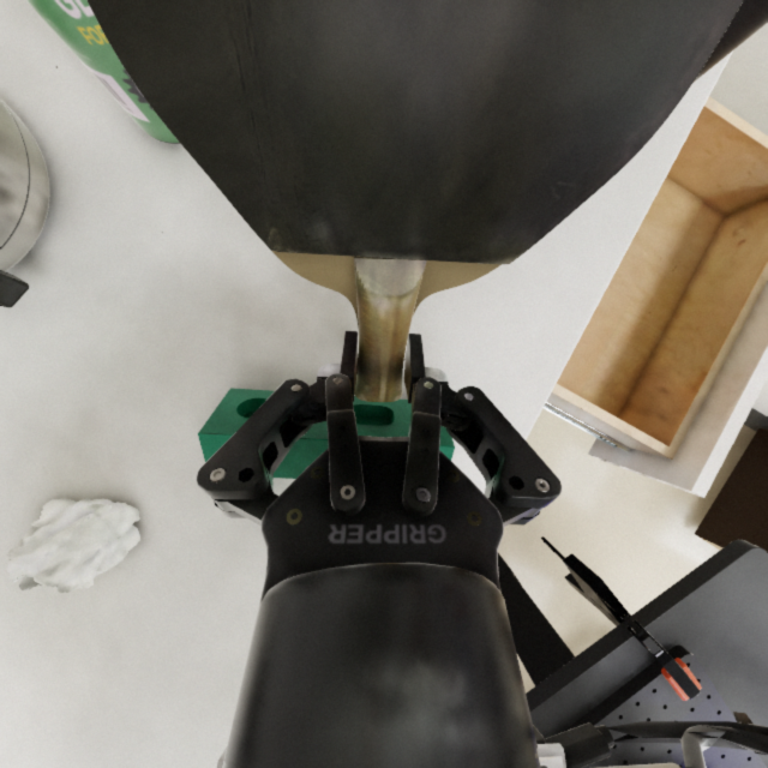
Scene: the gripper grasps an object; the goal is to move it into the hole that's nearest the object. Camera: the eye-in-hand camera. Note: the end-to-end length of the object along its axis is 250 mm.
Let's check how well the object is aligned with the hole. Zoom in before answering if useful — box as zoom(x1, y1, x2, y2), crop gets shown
zoom(250, 140, 550, 440)
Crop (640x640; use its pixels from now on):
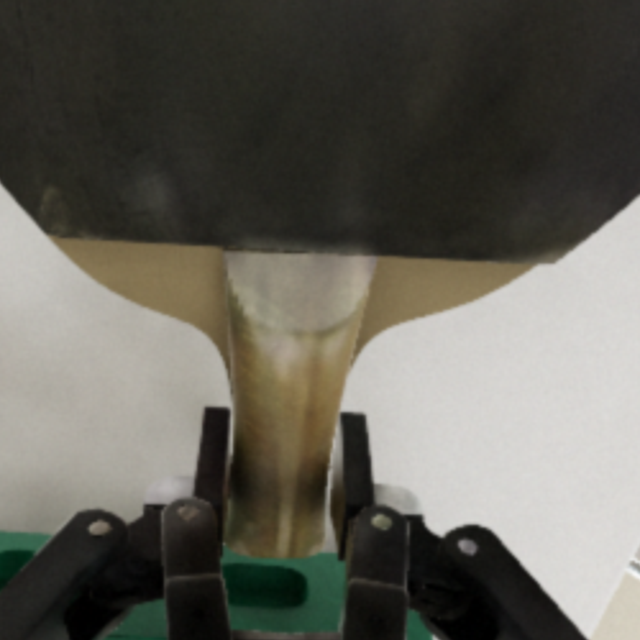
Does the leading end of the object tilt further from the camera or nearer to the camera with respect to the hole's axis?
further
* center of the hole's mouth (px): (256, 584)
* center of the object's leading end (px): (272, 531)
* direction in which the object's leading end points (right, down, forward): [-0.08, 0.58, 0.81]
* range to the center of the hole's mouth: 22.0 cm
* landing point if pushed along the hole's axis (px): (266, 584)
